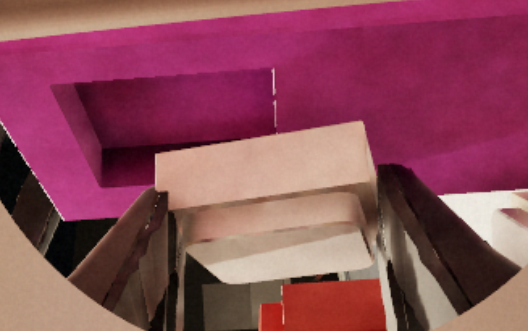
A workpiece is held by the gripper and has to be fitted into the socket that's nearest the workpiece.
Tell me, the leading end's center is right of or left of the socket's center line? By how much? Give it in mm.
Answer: right, 16 mm

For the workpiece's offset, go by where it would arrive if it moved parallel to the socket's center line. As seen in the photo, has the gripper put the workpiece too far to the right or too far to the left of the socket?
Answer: It has put it too far to the right.

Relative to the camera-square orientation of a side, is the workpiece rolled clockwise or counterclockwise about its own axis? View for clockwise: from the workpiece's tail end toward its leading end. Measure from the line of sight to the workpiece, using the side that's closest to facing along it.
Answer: counterclockwise

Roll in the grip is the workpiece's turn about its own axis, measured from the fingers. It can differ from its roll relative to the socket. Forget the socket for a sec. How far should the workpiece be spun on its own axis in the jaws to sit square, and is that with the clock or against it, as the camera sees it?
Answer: 9 degrees with the clock

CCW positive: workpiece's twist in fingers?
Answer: +9°

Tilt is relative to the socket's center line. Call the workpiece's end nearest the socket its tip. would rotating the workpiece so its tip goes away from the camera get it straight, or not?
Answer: yes

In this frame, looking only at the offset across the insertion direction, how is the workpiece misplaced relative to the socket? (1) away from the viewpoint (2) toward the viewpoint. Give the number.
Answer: 1

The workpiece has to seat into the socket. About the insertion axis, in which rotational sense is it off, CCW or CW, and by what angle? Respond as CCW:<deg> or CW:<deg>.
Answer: CCW:11
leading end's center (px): [277, 174]
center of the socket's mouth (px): [176, 135]
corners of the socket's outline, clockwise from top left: [48, 84], [273, 67], [278, 176], [100, 188]
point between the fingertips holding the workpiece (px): [277, 205]
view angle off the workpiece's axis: 68 degrees
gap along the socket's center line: 6 mm
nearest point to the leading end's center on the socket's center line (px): [176, 166]
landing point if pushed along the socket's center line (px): [275, 144]
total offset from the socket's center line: 17 mm
